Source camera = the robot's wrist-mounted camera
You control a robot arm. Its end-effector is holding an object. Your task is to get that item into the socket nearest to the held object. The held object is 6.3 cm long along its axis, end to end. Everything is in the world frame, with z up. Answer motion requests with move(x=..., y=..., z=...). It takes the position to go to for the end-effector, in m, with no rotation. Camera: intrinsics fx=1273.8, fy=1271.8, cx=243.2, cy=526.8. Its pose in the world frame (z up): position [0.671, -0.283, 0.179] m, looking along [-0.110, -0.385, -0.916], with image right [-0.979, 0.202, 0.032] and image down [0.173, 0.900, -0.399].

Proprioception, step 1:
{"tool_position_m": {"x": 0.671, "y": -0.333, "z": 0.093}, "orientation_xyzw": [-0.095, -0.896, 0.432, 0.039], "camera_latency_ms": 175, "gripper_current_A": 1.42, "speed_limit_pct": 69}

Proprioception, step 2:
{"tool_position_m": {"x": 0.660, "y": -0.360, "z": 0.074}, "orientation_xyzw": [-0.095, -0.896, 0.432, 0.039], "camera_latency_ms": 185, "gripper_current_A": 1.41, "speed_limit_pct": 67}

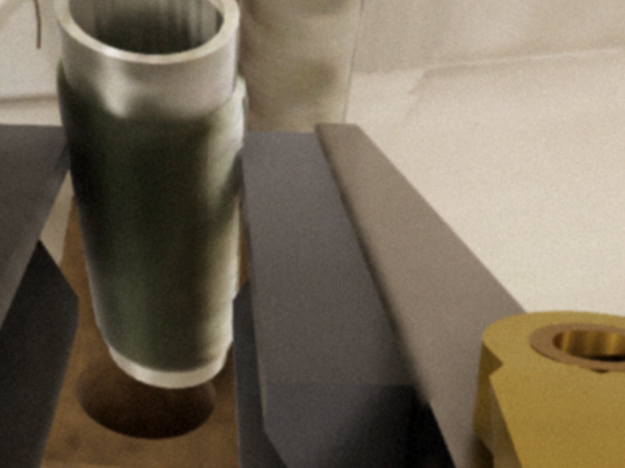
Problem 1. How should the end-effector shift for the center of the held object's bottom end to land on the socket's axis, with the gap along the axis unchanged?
move(x=0.664, y=-0.356, z=0.074)
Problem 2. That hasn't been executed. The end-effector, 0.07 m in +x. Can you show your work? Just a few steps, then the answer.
Now at {"x": 0.660, "y": -0.360, "z": 0.074}
Move by {"x": 0.070, "y": 0.000, "z": 0.000}
x: 0.660 + 0.070 = 0.730
y: -0.360 + 0.000 = -0.360
z: 0.074 + 0.000 = 0.074
Final answer: move(x=0.730, y=-0.360, z=0.074)
